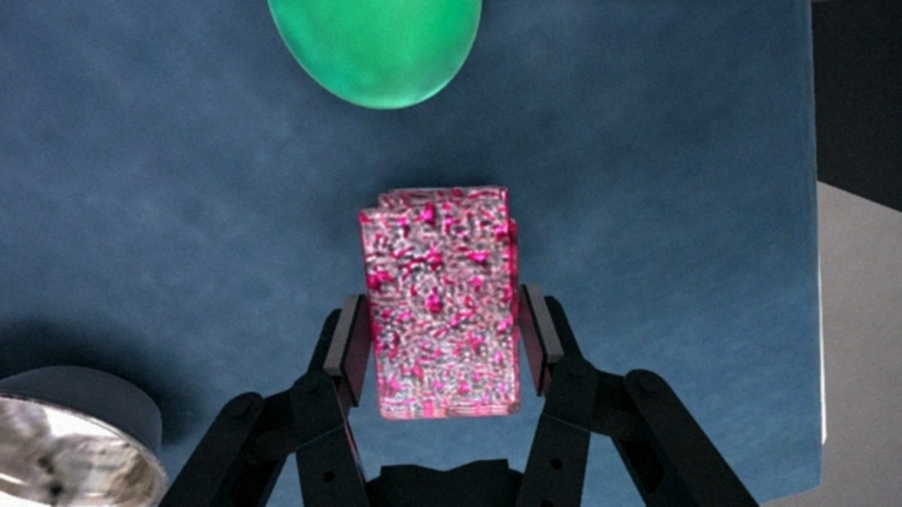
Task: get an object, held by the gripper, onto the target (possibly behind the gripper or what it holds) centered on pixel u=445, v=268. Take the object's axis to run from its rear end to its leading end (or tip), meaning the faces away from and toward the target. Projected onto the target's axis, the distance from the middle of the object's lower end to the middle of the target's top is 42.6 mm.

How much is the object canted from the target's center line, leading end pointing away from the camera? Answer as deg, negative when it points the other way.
22

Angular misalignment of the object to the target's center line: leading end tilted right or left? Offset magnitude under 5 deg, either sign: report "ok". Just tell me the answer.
ok

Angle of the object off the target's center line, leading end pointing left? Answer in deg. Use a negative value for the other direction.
-1

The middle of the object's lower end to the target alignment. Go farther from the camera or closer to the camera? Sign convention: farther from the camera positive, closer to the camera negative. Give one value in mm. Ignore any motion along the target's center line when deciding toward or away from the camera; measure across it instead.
1

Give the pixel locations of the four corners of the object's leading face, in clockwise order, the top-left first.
[369, 223], [516, 216], [520, 412], [386, 419]

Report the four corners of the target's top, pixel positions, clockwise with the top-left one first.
[375, 194], [502, 184], [500, 327], [401, 334]

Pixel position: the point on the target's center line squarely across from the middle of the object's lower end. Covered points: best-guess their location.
[448, 324]

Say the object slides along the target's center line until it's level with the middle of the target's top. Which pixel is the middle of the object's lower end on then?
[445, 267]

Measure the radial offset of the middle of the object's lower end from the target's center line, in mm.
1 mm
